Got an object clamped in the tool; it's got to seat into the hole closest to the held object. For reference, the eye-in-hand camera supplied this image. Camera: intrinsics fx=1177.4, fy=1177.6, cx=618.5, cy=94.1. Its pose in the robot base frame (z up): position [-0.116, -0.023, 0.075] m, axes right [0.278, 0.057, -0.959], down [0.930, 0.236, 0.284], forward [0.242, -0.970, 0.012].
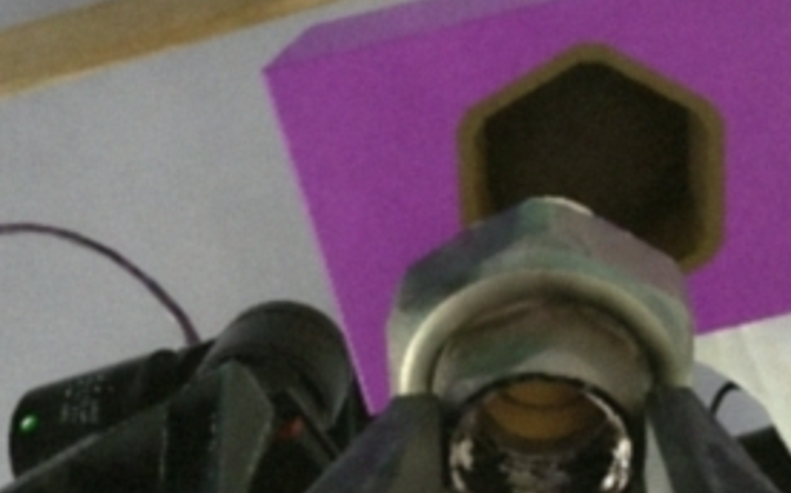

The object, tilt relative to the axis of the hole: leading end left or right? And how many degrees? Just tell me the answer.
1° right
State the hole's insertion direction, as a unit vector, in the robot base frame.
[0.00, -1.00, 0.00]
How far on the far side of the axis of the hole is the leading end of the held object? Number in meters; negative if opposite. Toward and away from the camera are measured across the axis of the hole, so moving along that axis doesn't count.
0.0011
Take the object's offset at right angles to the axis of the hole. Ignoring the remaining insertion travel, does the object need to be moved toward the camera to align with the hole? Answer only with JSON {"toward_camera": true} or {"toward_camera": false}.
{"toward_camera": true}
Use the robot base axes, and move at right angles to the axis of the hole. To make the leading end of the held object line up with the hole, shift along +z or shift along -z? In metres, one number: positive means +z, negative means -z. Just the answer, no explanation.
-0.0083
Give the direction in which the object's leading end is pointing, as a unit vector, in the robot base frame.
[-0.12, -0.99, -0.05]
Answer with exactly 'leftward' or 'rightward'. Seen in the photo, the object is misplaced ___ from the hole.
leftward
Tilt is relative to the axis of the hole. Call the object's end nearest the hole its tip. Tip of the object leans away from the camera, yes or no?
No
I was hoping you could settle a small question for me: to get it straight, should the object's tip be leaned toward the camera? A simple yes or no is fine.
No
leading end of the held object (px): (547, 249)
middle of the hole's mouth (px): (592, 186)
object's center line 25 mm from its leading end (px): (544, 334)
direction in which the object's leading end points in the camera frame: [-0.04, -0.36, 0.93]
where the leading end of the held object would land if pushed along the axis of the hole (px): (547, 195)
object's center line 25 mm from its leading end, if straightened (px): (547, 313)
